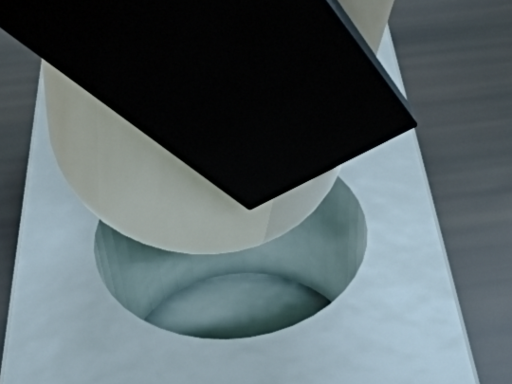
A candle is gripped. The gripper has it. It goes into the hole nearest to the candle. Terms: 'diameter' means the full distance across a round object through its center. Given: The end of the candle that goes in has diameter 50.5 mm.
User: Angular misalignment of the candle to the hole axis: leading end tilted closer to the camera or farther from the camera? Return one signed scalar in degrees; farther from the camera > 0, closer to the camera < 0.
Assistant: 13

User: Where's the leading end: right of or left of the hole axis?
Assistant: left

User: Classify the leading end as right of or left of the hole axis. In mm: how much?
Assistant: left, 4.0 mm

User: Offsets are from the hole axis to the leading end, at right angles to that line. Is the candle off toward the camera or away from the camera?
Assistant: away from the camera

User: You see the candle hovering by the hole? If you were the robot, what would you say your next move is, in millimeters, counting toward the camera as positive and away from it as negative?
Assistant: +2.2 mm

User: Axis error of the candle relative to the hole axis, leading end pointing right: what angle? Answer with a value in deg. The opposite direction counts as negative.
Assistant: -8

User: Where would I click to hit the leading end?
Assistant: (198, 135)

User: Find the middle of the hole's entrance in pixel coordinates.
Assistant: (230, 232)

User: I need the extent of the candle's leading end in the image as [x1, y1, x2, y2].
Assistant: [53, 29, 338, 257]

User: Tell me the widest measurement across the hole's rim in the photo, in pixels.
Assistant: 274 px

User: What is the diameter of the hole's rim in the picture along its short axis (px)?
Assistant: 194 px

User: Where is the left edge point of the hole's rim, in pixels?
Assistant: (93, 246)

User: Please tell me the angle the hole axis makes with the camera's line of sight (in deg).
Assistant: 45°

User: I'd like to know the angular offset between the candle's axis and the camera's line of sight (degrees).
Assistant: 37°

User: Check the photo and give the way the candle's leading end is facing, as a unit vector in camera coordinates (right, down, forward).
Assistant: [-0.15, 0.51, 0.85]

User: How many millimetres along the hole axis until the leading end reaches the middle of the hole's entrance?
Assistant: 22.4 mm

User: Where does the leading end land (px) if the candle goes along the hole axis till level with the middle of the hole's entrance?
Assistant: (208, 226)

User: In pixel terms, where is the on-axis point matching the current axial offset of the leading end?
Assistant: (222, 141)
